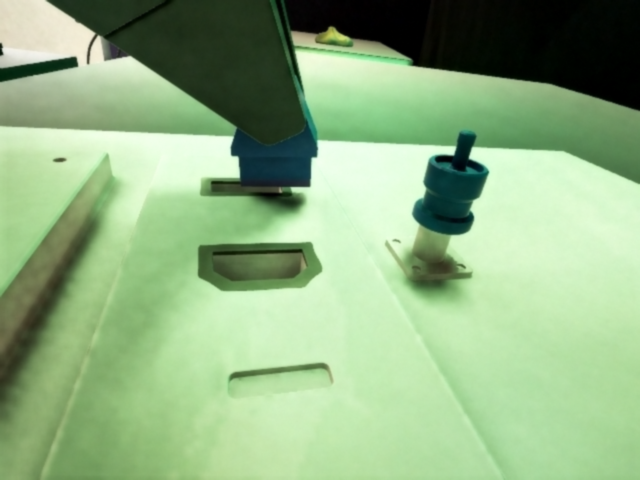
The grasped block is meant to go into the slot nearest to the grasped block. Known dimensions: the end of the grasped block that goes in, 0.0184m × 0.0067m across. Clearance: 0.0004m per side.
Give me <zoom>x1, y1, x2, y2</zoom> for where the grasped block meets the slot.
<zoom>180, 40, 400, 260</zoom>
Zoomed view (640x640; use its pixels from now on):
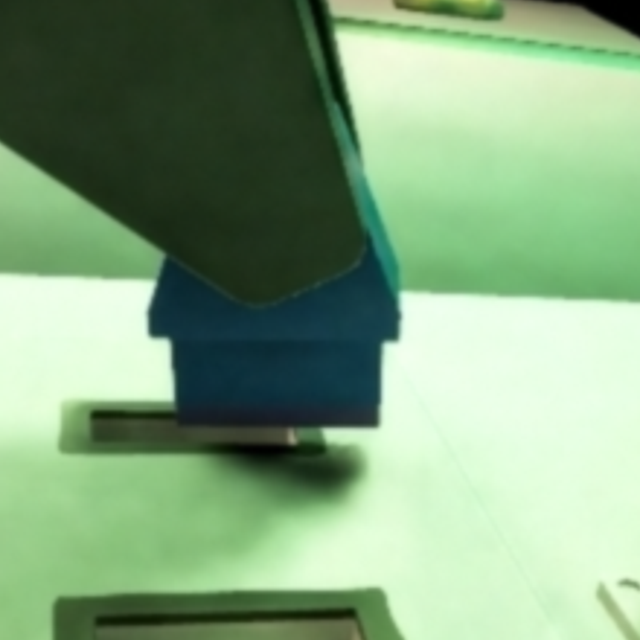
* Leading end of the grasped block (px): (281, 408)
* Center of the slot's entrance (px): (194, 426)
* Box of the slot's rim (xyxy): [87, 409, 301, 444]
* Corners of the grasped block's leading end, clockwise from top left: (185, 387), (379, 391), (380, 429), (177, 426)
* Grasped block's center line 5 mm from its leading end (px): (279, 360)
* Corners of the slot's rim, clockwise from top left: (89, 409), (290, 412), (301, 444), (87, 442)
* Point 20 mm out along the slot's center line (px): (196, 212)
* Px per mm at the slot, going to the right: 10.7
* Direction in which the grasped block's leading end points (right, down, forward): [-0.04, 0.75, 0.66]
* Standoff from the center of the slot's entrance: 3.6 mm
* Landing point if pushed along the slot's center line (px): (279, 443)

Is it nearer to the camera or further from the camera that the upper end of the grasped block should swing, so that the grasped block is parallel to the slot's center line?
Further

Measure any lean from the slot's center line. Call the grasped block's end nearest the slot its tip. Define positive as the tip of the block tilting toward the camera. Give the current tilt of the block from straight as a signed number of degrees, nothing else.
-10

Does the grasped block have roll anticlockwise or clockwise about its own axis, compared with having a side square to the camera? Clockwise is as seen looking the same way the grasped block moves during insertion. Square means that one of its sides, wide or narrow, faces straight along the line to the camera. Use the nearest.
Clockwise

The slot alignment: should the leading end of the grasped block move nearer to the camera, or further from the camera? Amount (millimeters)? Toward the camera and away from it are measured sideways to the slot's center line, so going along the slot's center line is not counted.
Further, 2.7 mm

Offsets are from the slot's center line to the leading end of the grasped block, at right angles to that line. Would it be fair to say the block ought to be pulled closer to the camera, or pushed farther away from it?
pushed

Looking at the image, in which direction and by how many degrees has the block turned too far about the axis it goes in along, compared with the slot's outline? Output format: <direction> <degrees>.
clockwise 10

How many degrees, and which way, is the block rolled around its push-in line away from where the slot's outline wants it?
10° clockwise.

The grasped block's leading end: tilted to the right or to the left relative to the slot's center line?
Right

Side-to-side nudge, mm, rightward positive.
-8.0 mm

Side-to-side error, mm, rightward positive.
8.0 mm
